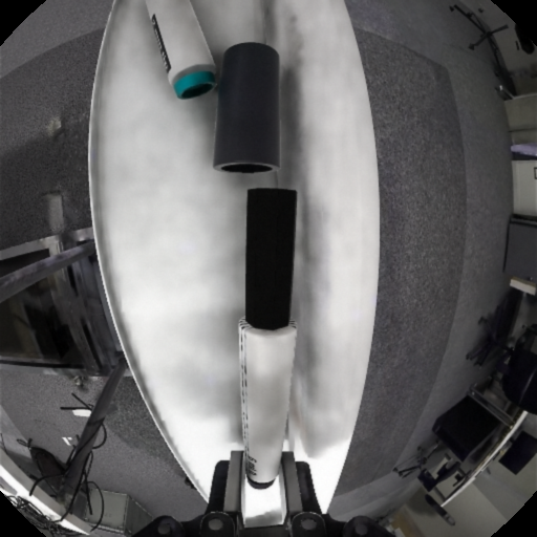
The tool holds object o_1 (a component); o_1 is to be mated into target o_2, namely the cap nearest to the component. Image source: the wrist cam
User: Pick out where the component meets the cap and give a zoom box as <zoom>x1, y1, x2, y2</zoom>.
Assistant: <zoom>170, 150, 390, 370</zoom>
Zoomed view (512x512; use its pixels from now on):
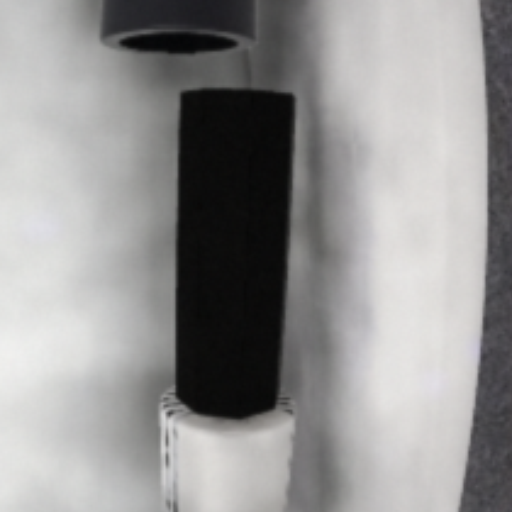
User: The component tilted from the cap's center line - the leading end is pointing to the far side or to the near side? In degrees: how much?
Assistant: 0 degrees
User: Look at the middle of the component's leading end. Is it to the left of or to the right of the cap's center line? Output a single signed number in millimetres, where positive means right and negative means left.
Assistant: 8
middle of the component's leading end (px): [239, 94]
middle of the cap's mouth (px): [178, 40]
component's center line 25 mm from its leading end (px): [231, 301]
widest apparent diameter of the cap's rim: 120 px
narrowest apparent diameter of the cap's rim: 21 px
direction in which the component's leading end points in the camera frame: [0.03, -0.97, -0.23]
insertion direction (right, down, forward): [0.02, -0.97, -0.24]
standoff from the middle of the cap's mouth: 7 mm
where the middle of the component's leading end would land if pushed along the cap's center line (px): [240, 33]
